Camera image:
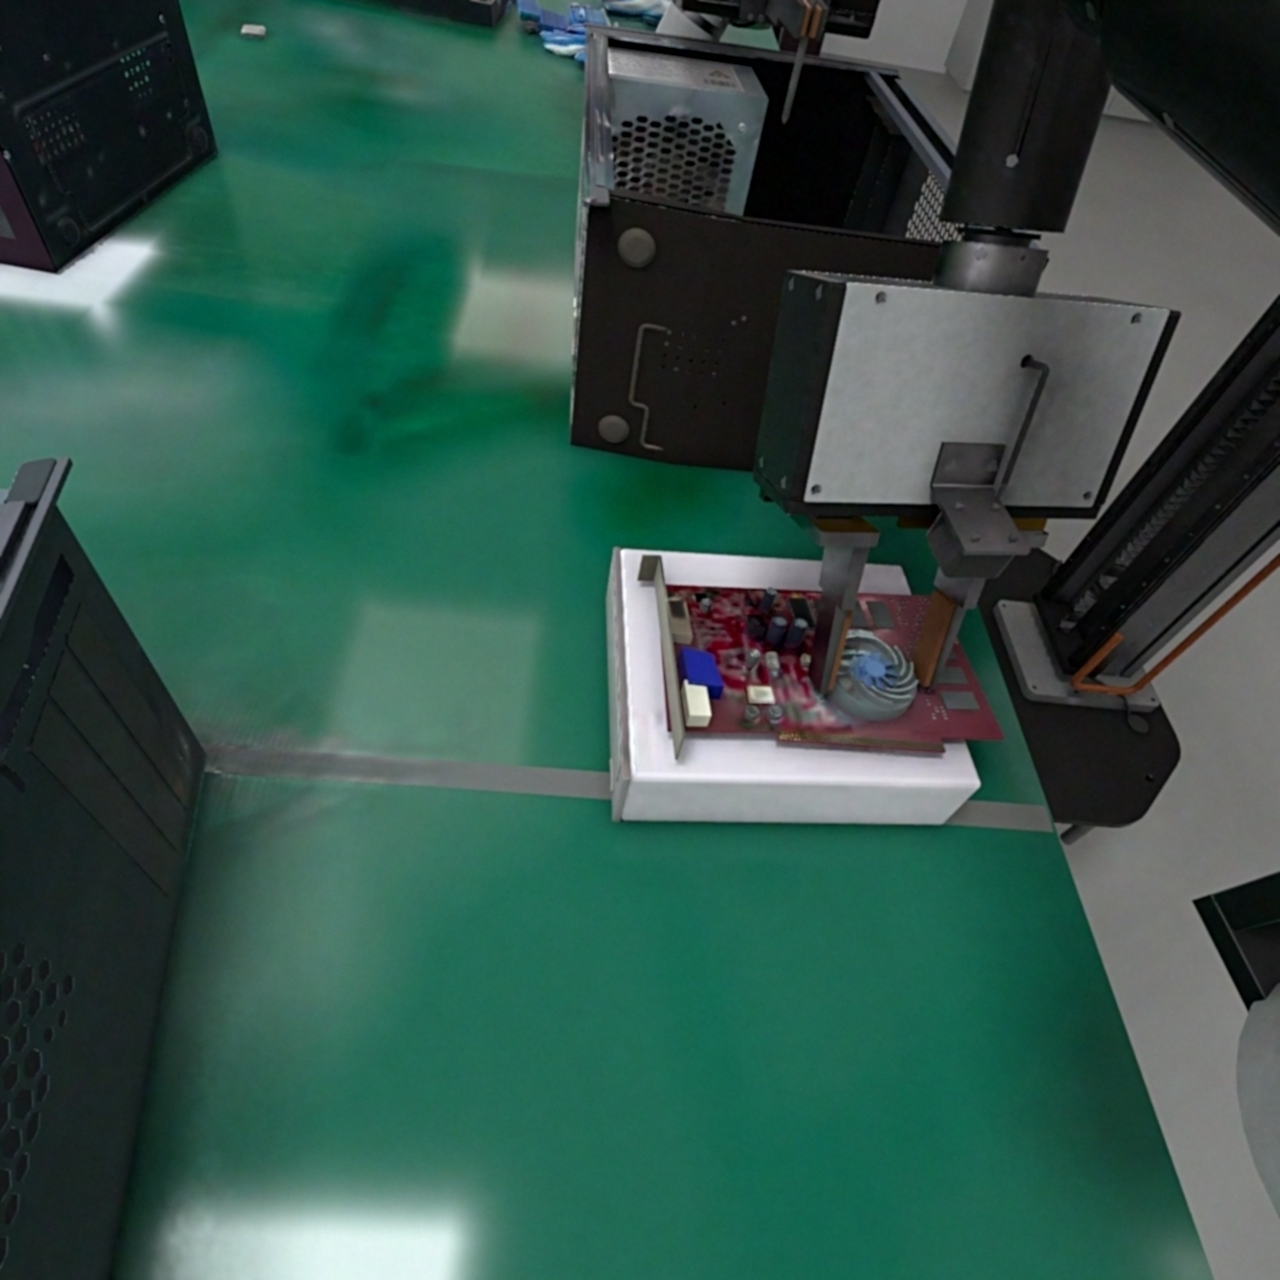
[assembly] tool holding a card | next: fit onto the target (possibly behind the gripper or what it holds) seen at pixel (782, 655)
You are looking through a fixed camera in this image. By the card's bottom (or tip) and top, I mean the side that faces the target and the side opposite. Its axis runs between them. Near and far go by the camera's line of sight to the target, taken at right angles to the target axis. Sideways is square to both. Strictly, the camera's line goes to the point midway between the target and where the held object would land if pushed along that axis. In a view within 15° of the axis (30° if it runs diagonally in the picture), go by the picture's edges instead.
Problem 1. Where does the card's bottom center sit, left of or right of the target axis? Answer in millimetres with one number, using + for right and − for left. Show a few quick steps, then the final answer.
Bottom at [815, 663], target at [782, 655]
Gap along the axis ≈ 6.0 mm
Pushed straight on, it lands at [812, 670]
Its miss has a component of 33.5 px right
Scale that way ≈ 1.98 px/mm
Offset = 33.5 / 1.98 = 16.9 mm
Answer: 16.9
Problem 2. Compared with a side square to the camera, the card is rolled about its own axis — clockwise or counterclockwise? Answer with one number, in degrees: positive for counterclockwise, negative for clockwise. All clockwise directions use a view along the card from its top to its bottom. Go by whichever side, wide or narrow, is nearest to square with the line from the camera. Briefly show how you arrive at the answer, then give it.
Across its bottom, its midline runs from [649, 661] to [969, 664]
Square to the camera, that would run from [666, 591] to [980, 742]
So it's rolled about 34° counterclockwise
Answer: 34
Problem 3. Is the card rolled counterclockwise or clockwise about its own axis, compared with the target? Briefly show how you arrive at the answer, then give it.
Across its bottom, its midline runs from [649, 661] to [969, 664]
Matched to the target, that would run from [648, 654] to [972, 671]
So it's rolled about 3° counterclockwise
Answer: counterclockwise
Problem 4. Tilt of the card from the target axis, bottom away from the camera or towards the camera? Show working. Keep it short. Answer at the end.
If it were straight, the card would be seen about 42° from end-on
It's seen about 45° from end-on
Its top leans 45 - 42 = 3° away from the camera, so its bottom points towards the camera
Answer: towards
